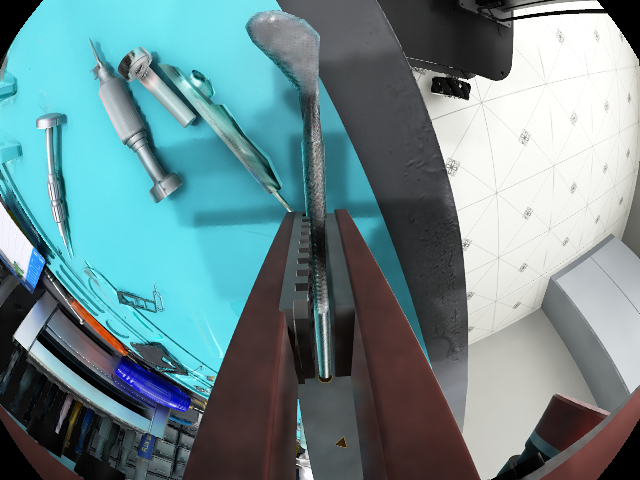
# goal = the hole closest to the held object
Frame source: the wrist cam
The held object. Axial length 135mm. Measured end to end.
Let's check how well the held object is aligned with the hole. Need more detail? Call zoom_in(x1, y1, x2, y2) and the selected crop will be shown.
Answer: zoom_in(280, 310, 380, 410)
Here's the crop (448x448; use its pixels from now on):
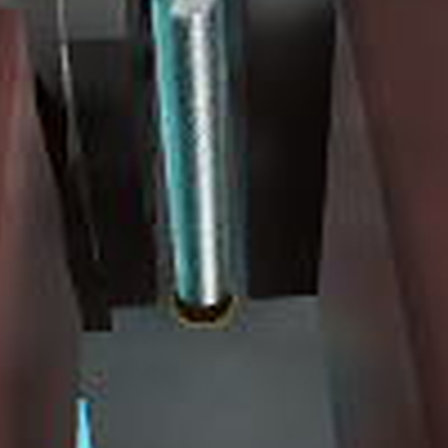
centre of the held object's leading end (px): [202, 288]
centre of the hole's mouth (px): [203, 300]
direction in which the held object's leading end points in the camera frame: [0.04, 0.87, 0.49]
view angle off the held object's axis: 30°
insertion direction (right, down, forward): [0.02, 0.83, 0.55]
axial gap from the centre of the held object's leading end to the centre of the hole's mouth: 1.3 mm
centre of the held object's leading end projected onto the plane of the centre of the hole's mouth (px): [202, 293]
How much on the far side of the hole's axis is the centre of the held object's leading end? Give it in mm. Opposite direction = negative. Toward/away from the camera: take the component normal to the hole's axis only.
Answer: 0.8
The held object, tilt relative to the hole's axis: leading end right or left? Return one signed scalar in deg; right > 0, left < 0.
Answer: 1
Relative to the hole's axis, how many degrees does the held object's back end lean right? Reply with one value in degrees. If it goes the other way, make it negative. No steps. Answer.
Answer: -1
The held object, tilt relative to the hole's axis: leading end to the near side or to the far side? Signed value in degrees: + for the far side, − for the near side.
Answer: -4
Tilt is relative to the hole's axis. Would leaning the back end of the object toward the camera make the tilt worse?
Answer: No
